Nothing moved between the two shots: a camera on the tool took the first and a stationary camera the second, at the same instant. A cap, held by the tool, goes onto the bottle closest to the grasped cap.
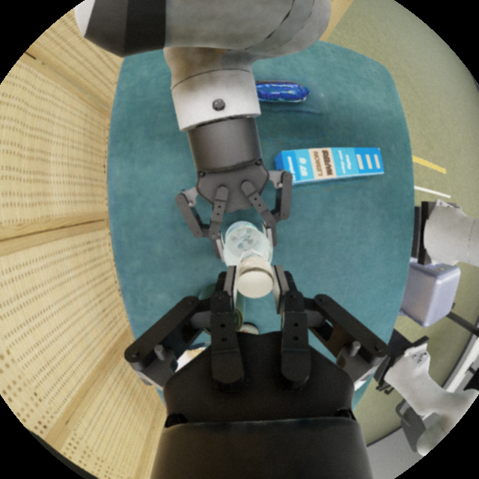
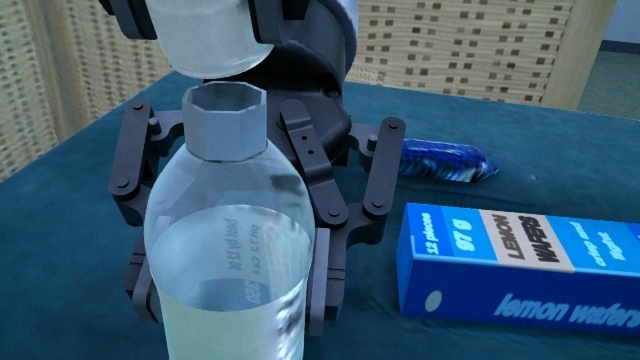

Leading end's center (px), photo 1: (254, 271)
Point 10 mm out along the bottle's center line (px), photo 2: (223, 62)
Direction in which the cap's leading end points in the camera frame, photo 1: [0.03, -0.48, 0.88]
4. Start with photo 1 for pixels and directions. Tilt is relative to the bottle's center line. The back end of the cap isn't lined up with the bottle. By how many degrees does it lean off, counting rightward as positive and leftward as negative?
-10°
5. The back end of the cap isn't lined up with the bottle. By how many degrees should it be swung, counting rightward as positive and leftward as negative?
+10°
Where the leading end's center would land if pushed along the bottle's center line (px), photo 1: (252, 265)
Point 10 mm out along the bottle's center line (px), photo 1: (253, 269)
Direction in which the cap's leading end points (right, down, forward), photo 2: [0.09, 0.65, 0.75]
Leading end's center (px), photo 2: (222, 46)
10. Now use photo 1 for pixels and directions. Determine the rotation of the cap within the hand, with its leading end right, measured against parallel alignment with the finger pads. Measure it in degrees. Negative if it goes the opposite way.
0
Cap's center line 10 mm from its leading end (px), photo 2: (212, 13)
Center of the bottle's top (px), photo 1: (252, 265)
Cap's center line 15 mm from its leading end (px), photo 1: (255, 282)
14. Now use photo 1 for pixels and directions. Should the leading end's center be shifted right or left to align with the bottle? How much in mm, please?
0 mm
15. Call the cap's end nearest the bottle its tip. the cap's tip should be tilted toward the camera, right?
no
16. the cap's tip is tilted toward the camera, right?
yes
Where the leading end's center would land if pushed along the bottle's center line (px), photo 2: (224, 96)
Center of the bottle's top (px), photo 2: (225, 95)
